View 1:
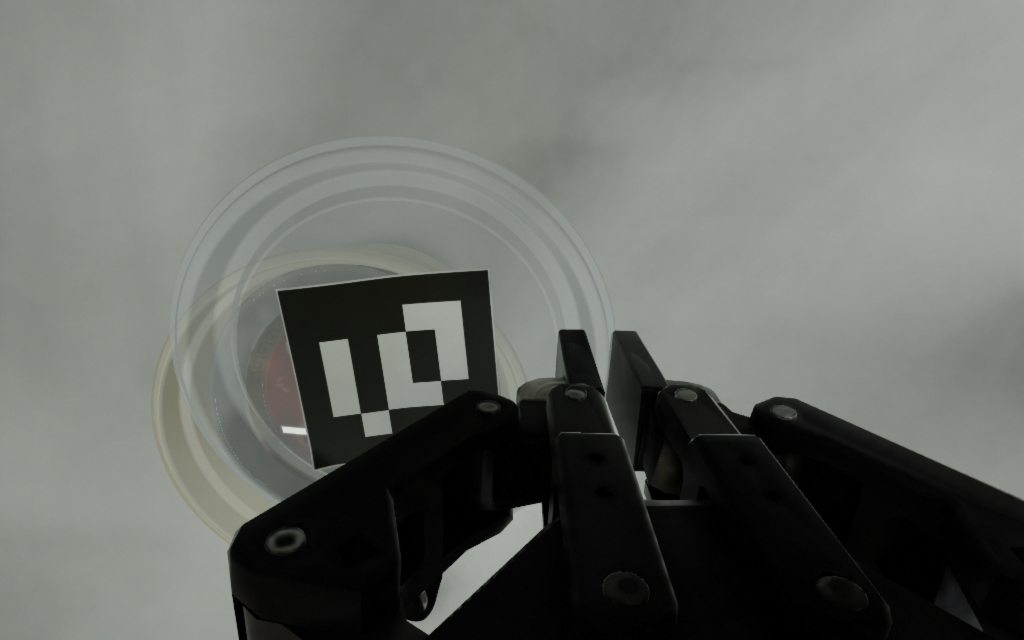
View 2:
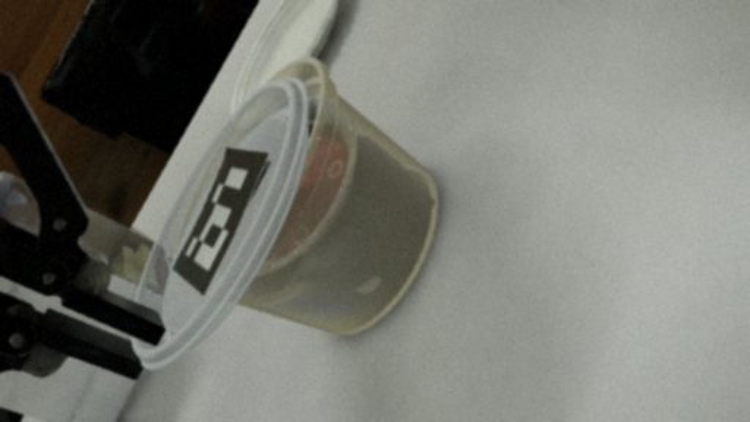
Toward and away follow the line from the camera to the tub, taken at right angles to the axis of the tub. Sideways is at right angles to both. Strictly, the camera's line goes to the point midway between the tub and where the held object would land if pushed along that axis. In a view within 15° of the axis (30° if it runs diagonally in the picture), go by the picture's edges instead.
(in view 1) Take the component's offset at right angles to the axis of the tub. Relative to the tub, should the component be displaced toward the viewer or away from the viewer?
Away from the viewer
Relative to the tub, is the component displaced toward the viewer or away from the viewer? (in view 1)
Toward the viewer
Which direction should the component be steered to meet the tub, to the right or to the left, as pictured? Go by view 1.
It should be steered to the left.
